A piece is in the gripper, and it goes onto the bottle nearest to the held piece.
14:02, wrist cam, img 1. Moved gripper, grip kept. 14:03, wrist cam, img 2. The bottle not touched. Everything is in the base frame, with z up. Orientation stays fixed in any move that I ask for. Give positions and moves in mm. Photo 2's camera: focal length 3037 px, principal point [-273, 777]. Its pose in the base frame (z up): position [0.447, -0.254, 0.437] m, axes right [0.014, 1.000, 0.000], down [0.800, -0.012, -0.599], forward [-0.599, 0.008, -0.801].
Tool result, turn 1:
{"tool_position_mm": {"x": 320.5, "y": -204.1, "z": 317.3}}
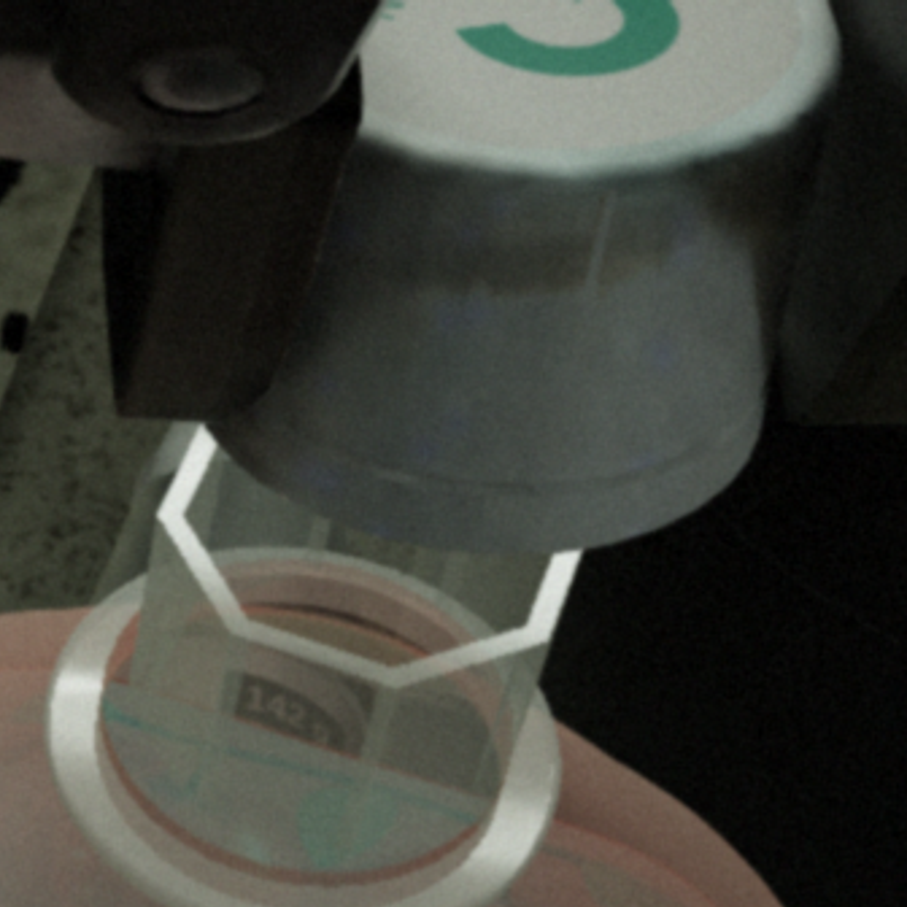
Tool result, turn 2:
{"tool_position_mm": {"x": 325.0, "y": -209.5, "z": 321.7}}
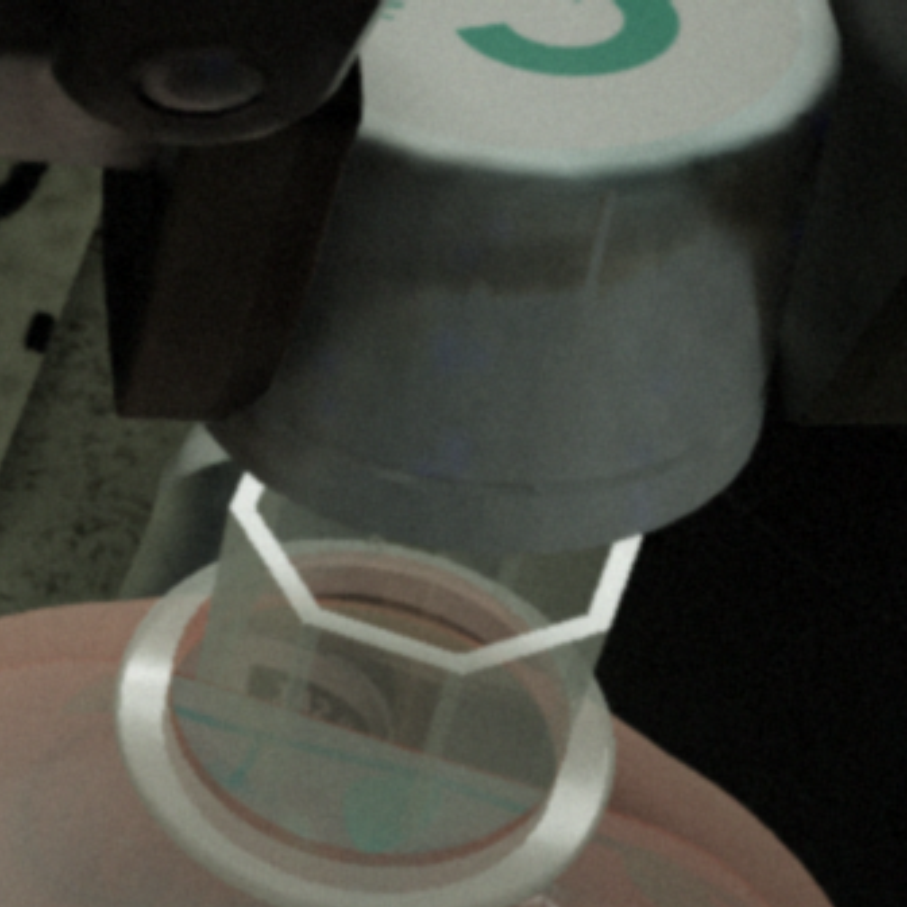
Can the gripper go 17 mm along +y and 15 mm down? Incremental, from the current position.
{"x": 0.0, "y": 17.0, "z": -15.0}
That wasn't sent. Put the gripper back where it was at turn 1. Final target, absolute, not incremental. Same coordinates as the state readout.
{"x": 320.5, "y": -204.1, "z": 317.3}
